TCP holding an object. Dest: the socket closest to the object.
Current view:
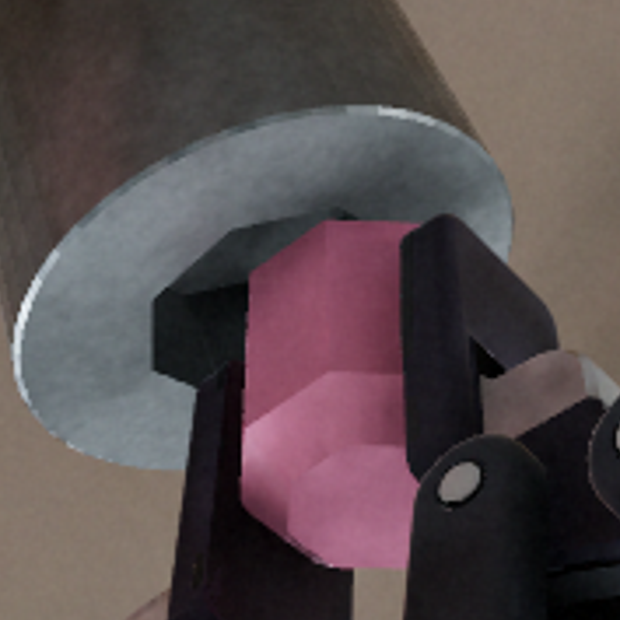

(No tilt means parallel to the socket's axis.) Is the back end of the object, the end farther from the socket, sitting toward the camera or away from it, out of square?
Toward the camera
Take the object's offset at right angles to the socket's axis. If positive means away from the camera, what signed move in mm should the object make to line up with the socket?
+2 mm
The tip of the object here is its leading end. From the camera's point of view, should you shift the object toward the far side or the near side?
The far side
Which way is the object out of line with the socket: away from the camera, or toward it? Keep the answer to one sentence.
It is out of line toward the camera.
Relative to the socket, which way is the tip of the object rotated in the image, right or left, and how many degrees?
Right, 15 degrees
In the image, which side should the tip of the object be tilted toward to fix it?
Left
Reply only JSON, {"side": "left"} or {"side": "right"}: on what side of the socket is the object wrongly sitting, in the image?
{"side": "right"}
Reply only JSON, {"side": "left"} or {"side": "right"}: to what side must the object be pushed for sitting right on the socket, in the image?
{"side": "left"}
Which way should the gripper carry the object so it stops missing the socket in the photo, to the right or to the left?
It should carry it to the left.
